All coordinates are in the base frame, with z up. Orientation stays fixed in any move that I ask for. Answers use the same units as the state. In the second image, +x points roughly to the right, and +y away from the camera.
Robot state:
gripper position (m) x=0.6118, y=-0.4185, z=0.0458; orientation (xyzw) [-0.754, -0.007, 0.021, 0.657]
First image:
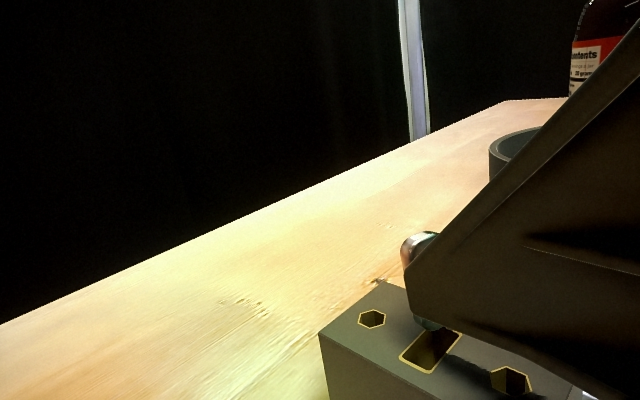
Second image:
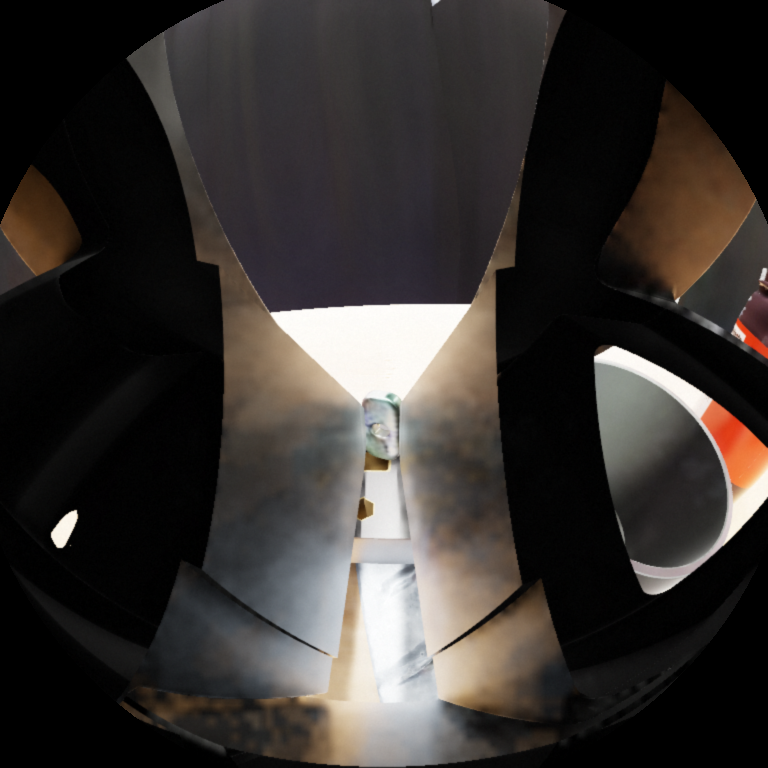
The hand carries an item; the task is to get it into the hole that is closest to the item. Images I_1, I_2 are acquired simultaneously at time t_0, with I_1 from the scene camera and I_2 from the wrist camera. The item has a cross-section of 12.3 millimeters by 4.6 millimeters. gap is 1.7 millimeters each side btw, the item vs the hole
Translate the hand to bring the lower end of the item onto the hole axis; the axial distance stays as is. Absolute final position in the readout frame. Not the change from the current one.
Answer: x=0.6057, y=-0.4198, z=0.0458
